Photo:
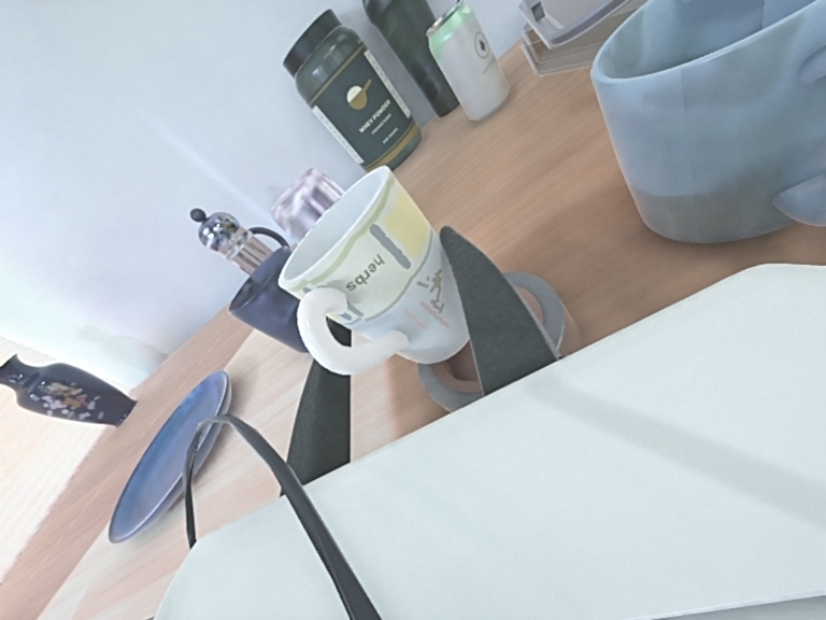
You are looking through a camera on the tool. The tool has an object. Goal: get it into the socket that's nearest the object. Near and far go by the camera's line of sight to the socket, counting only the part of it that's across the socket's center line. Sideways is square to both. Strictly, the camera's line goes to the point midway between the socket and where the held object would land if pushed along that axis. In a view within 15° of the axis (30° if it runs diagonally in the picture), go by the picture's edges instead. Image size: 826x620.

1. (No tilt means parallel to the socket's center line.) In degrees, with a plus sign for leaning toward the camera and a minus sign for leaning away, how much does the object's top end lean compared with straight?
-2°
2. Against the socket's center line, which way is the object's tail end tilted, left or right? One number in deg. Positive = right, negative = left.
-1
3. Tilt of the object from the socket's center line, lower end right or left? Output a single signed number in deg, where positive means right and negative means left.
1
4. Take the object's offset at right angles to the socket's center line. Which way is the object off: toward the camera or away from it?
Away from the camera, 19.2 mm.
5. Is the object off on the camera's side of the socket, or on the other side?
the other side
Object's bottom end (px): (444, 328)
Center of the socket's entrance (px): (480, 333)
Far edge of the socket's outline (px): (456, 311)
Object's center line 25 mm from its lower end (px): (418, 304)
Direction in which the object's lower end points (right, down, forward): [0.64, 0.57, 0.51]
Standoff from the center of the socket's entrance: 4.4 mm
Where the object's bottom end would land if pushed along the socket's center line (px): (448, 332)
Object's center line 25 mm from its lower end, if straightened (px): (419, 304)
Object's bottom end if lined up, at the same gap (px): (476, 329)
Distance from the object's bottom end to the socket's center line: 23.0 mm
